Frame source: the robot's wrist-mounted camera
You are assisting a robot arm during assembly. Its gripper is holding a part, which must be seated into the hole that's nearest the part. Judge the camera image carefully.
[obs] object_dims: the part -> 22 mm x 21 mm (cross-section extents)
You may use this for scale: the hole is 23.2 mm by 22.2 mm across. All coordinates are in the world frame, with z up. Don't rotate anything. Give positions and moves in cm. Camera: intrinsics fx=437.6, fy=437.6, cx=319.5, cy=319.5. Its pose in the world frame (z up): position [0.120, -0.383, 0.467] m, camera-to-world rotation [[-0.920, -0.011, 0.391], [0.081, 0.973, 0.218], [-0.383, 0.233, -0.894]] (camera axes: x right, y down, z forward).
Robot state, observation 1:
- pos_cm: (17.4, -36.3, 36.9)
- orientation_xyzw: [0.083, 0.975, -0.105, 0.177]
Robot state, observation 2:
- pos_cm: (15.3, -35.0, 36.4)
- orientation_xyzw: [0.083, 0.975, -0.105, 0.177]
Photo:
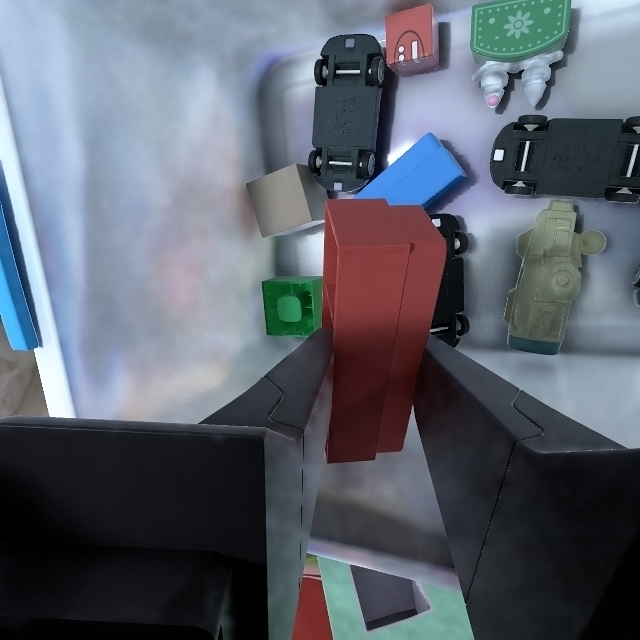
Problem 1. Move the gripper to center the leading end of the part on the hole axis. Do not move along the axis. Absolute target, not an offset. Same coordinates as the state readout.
(15.0, -34.8, 37.1)
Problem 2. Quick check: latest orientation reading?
[0.083, 0.975, -0.105, 0.177]
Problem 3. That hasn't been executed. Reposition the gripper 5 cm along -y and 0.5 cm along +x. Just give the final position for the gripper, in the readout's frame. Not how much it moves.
(15.8, -40.0, 36.4)
